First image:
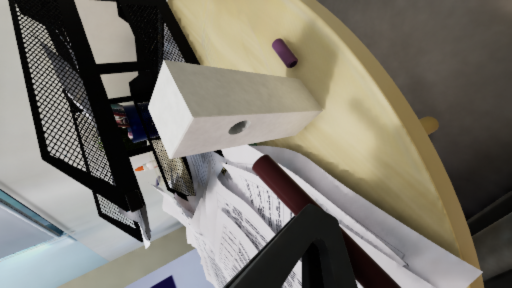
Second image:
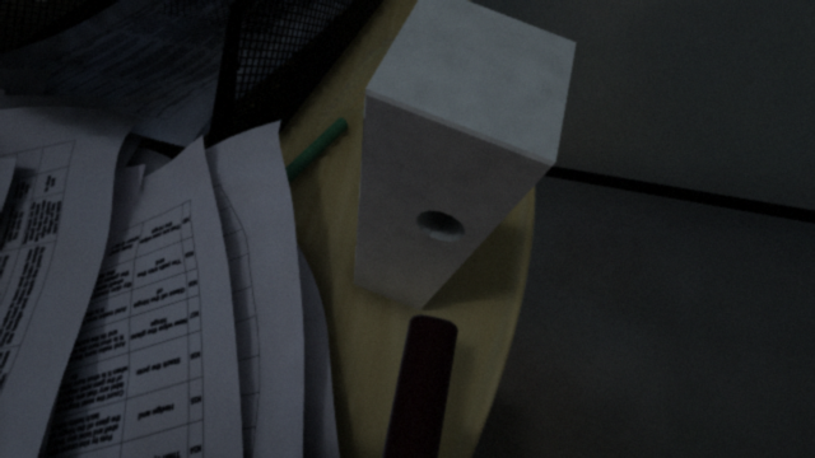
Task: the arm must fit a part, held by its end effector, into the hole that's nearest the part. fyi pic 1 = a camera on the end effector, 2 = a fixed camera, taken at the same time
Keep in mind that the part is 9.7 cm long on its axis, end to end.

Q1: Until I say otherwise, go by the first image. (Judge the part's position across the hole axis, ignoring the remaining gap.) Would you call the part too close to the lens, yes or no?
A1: Yes
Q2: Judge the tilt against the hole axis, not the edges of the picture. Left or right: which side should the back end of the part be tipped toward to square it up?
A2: Left
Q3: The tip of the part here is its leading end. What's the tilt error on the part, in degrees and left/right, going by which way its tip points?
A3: 13.8° left
